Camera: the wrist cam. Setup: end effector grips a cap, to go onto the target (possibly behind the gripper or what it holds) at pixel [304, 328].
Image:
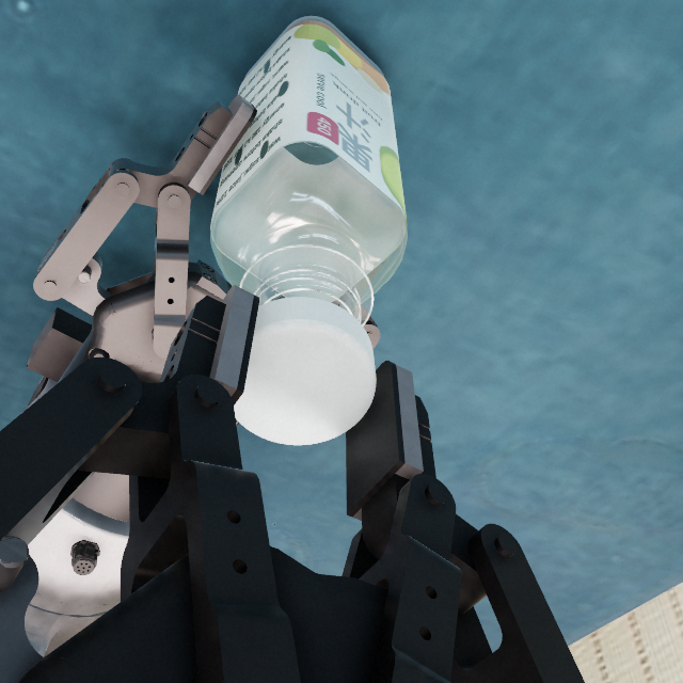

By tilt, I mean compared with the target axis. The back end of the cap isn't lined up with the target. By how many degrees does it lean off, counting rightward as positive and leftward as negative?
+2°

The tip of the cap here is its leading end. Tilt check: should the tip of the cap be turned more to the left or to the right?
right

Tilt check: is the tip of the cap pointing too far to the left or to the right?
left

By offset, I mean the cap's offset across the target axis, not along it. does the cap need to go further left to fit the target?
no

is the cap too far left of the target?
yes

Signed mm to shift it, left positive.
-1.2 mm

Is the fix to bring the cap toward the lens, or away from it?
Away from the lens, 20.1 mm.

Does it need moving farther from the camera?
Yes.

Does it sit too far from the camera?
No.

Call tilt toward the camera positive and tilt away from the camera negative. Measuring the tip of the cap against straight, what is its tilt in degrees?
-10°
